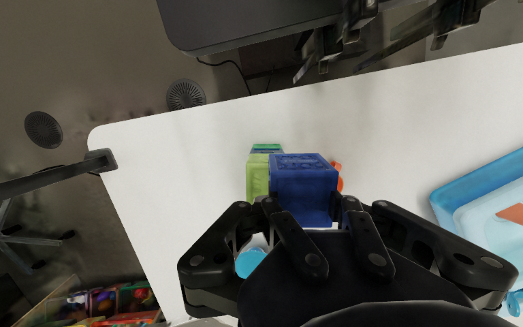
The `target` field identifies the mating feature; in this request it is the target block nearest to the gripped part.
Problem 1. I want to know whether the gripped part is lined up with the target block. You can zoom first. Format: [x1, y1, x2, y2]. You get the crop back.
[190, 50, 380, 240]
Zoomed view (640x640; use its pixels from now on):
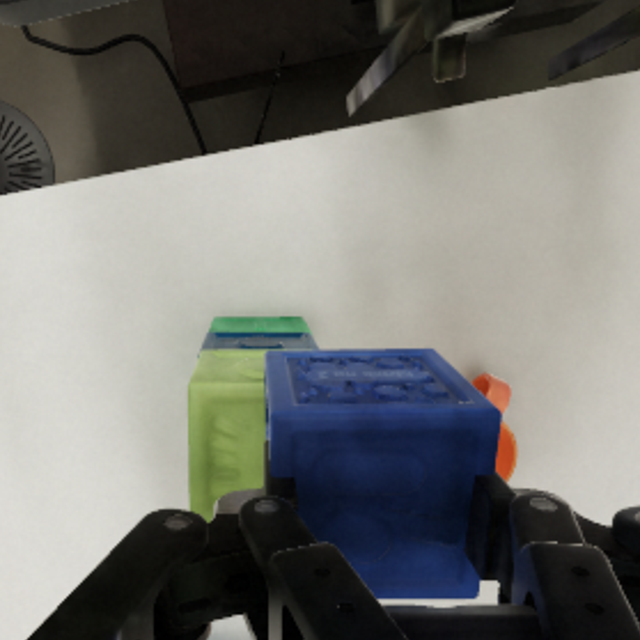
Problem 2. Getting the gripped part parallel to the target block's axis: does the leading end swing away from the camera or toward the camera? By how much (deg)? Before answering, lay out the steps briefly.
If it were straight, the gripped part would be seen about 22° from end-on
It's seen about 25° from end-on
Its rear end leans 25 - 22 = 3° away from the camera, so its leading end points toward the camera
So: Away, 3°
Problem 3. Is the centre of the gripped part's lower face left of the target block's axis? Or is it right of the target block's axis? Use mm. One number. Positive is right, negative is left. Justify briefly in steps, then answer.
Leading end at (346, 425), target block at (266, 458)
Gap along the axis ≈ 3.4 mm
Pushed straight on, it lands at (344, 422)
Its miss has a component of 84.7 px right
Scale that way ≈ 2.95 px/mm
Offset = 84.7 / 2.95 = 28.7 mm
So: +28.7
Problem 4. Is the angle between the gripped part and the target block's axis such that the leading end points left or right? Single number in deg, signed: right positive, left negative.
+1
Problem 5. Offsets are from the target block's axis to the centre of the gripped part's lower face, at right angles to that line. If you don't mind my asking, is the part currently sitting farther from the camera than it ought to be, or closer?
closer
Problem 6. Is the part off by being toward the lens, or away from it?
Toward the lens, 6.4 mm.
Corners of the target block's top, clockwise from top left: (185, 384), (349, 384), (342, 529), (190, 528)
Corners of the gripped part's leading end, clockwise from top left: (264, 349), (436, 346), (421, 495), (265, 496)
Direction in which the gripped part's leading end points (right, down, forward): [0.02, -0.33, 0.94]
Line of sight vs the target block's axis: 23°
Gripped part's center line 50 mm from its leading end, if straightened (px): (378, 492)
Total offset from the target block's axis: 29.5 mm
